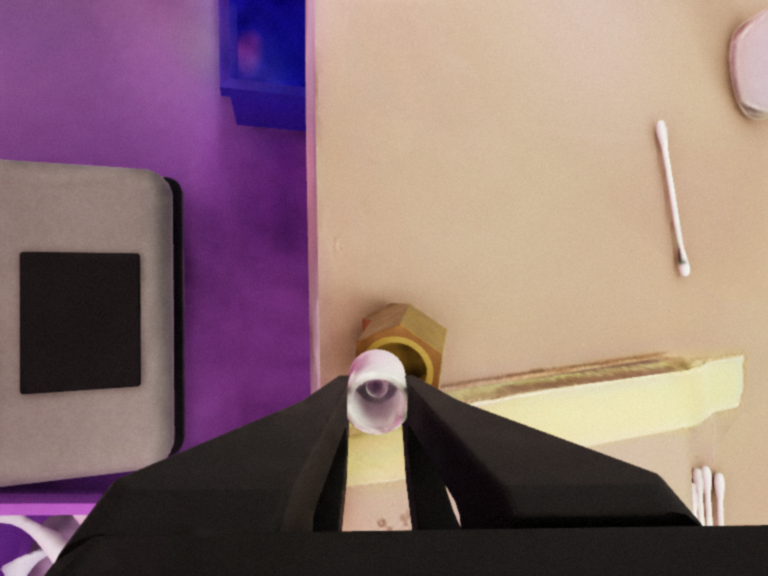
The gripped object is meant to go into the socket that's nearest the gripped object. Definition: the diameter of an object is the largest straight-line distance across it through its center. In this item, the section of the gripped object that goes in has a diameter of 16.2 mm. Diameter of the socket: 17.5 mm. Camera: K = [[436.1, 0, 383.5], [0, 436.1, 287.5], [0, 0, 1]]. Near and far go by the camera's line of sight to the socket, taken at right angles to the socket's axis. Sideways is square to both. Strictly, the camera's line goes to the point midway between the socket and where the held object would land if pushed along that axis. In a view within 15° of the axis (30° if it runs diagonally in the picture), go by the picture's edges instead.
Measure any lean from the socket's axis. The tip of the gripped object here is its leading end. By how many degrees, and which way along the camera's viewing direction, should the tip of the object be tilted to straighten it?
7° toward the camera
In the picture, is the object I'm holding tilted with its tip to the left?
Yes
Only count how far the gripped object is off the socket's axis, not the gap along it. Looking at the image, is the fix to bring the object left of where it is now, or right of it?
The fix is to bring it right.
